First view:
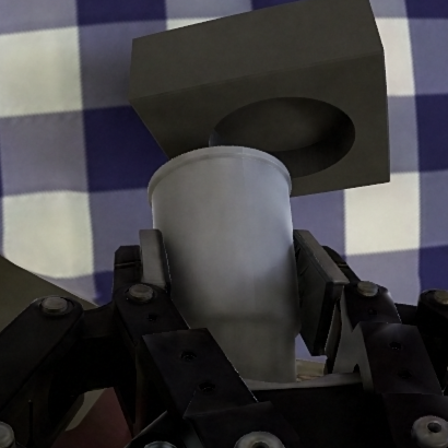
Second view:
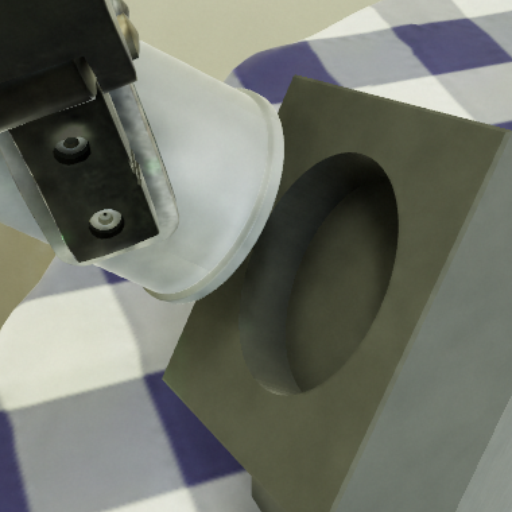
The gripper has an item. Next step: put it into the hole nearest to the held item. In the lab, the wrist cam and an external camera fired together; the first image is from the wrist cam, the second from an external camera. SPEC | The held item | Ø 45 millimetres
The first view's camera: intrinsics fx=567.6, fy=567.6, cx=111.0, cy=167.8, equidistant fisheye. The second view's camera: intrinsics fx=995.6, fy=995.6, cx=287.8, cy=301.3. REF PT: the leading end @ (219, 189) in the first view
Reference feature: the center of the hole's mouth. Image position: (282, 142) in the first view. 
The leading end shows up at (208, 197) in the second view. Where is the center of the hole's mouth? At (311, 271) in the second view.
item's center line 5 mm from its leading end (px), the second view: (188, 188)
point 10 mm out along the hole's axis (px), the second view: (269, 255)
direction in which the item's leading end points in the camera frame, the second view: [0.73, 0.31, 0.61]
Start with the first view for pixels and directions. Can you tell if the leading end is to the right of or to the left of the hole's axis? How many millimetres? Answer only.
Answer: left, 21.1 mm
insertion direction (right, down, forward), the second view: [0.79, 0.29, 0.53]
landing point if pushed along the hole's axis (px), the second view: (273, 224)
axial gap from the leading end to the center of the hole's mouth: 16.1 mm
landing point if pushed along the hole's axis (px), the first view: (218, 146)
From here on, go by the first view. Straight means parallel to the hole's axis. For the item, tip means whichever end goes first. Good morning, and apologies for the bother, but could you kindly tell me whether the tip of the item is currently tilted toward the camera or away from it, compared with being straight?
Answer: Away
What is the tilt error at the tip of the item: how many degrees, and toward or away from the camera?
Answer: 4° away from the camera
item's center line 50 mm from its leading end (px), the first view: (230, 343)
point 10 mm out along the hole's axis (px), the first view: (285, 169)
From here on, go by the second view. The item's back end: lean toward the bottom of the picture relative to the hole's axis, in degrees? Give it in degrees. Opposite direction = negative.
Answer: -3
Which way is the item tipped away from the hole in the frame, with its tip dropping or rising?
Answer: dropping
